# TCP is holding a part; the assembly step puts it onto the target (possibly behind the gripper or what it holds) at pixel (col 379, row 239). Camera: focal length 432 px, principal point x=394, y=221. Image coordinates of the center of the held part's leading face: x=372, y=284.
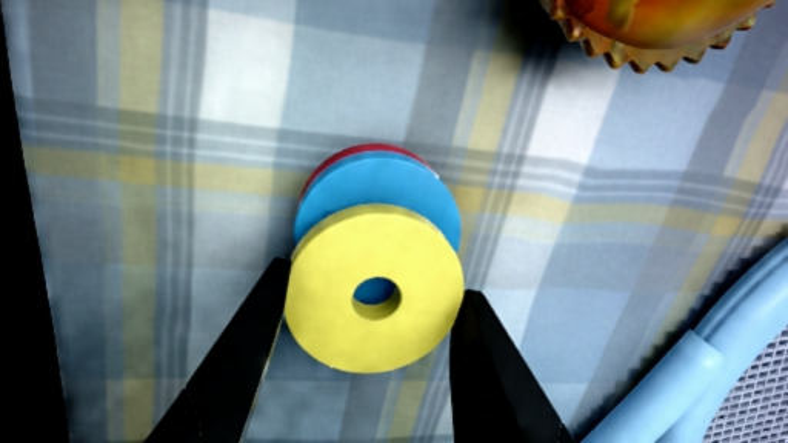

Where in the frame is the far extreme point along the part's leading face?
x=387, y=352

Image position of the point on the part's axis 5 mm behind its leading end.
x=375, y=293

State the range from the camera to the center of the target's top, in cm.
11.3 cm

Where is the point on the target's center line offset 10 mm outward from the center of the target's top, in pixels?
x=384, y=257

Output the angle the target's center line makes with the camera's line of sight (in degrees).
26 degrees

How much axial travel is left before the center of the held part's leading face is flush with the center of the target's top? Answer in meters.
0.0054 m

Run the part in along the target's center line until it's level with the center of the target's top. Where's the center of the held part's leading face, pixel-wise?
x=371, y=273

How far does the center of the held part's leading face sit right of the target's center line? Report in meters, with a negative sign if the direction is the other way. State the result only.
-0.0041

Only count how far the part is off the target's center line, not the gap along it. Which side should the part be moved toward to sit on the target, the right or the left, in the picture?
right

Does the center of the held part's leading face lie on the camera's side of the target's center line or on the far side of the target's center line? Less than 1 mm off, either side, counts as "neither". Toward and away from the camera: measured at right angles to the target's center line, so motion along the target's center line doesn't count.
far side

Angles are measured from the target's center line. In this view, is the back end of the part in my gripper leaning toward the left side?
No

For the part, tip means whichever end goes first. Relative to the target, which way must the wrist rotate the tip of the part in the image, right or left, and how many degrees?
Right, 2 degrees
